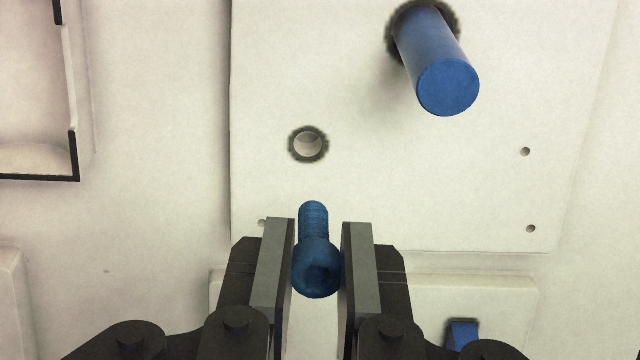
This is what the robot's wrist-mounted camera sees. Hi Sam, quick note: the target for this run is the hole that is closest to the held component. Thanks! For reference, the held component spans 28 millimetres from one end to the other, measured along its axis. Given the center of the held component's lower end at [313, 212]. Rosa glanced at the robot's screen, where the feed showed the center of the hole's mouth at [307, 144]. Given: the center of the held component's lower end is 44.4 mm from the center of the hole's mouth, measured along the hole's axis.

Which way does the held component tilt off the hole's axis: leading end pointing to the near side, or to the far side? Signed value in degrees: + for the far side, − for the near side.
0
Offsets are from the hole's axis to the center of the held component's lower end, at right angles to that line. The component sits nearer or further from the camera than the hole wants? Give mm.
Nearer, 3 mm.
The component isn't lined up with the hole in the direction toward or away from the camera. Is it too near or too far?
Too near
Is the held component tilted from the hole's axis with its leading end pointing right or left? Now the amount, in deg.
1 degree right
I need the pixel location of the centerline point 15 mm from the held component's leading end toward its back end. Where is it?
[314, 246]
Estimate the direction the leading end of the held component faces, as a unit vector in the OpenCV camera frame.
[-0.04, -0.50, 0.86]
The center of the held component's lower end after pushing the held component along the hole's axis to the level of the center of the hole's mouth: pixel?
[307, 136]
